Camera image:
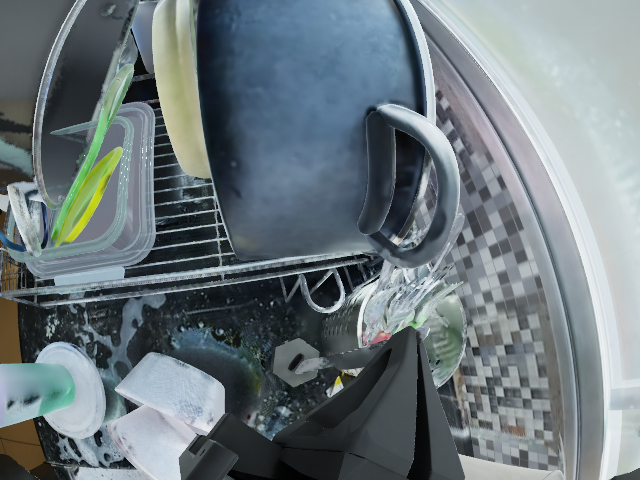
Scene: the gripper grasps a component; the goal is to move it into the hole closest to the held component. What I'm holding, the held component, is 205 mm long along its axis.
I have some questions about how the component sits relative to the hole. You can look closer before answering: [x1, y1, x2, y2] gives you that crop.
[250, 320, 350, 420]
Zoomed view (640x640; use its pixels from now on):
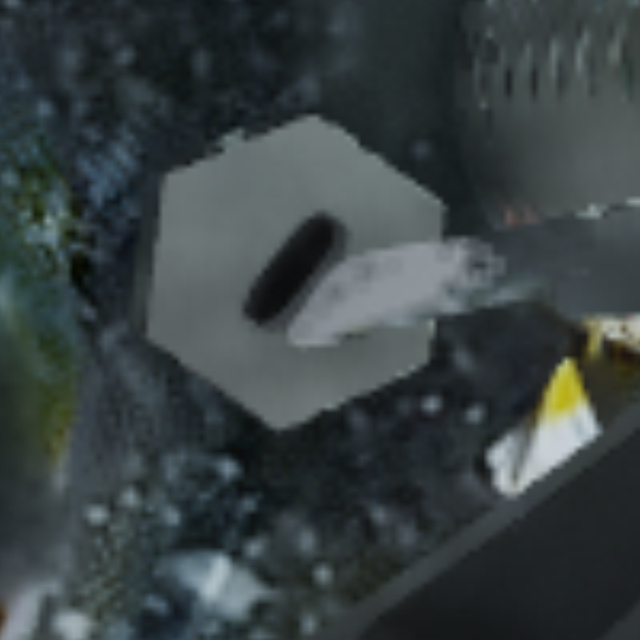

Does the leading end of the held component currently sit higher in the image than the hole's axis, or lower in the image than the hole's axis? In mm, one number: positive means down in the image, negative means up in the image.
5.2

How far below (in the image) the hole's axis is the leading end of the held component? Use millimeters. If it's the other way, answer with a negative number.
5.2

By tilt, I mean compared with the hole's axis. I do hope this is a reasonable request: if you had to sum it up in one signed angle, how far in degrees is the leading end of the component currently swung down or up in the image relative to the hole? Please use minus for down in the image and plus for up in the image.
-8.3°

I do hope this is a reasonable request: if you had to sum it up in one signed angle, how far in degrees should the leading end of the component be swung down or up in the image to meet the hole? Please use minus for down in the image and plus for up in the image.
+8.3°

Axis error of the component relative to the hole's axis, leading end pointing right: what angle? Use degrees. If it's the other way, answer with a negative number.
-5.2

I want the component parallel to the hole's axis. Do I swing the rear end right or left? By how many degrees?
left, 5.2°
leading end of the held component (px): (312, 304)
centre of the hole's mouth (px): (296, 272)
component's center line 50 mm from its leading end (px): (405, 289)
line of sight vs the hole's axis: 10.7°
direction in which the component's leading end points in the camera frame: [-0.33, 0.46, 0.83]

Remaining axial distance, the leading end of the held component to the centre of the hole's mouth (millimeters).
Can't tell exactly from nearly end-on: about 0 to 23 mm. A side view would settle it.
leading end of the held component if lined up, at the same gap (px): (299, 274)
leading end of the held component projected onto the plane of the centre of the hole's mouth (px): (309, 302)
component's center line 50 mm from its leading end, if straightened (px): (374, 339)
